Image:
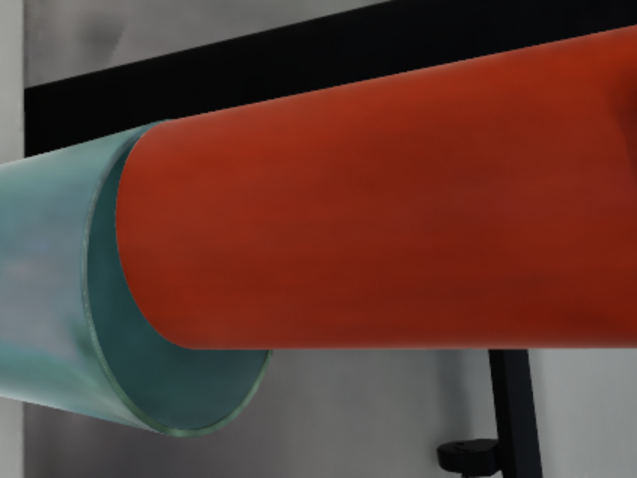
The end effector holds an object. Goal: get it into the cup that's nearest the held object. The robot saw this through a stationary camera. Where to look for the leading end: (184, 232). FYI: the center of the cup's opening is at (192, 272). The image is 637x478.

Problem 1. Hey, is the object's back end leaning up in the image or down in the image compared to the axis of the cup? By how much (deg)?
up, 2 degrees
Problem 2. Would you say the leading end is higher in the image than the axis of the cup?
yes
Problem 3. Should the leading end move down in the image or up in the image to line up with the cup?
down
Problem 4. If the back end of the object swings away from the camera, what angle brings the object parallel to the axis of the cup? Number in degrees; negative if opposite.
-4
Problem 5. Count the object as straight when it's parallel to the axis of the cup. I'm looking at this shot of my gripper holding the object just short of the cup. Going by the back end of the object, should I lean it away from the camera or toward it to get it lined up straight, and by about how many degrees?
Toward the camera, 4°
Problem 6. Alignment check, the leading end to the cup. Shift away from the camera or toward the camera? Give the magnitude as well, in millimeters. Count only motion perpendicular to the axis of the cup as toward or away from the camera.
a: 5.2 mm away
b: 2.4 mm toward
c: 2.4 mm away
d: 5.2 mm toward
c
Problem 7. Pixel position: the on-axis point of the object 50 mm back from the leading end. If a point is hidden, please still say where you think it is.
(524, 196)
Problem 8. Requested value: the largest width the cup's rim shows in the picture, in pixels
303 px
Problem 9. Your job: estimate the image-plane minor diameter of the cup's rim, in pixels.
189 px
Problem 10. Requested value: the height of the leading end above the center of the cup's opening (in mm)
1.2 mm
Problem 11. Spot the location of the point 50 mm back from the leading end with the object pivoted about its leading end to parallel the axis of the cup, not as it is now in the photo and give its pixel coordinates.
(515, 208)
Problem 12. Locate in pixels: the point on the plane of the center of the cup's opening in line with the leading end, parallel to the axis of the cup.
(178, 232)
